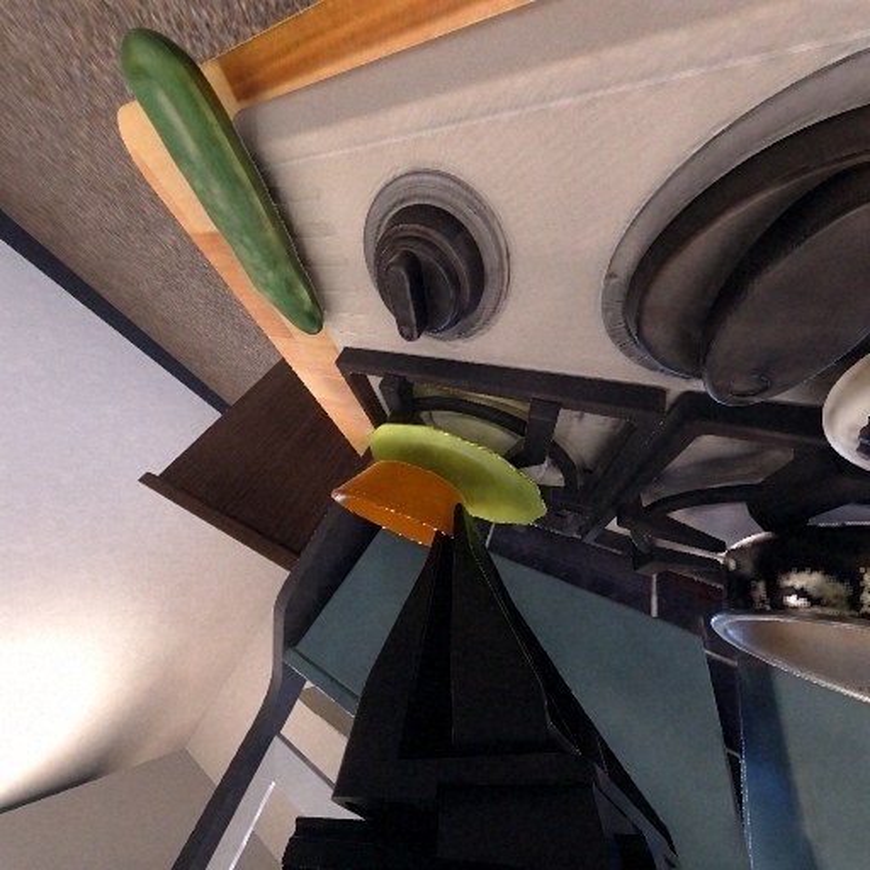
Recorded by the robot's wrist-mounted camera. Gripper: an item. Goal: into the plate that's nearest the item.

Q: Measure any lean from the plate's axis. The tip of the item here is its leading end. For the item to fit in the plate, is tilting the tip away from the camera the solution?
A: Yes

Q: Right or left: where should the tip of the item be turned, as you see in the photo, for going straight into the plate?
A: right

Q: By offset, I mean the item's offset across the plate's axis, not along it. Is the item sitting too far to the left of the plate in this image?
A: Yes

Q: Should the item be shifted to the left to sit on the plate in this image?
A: No
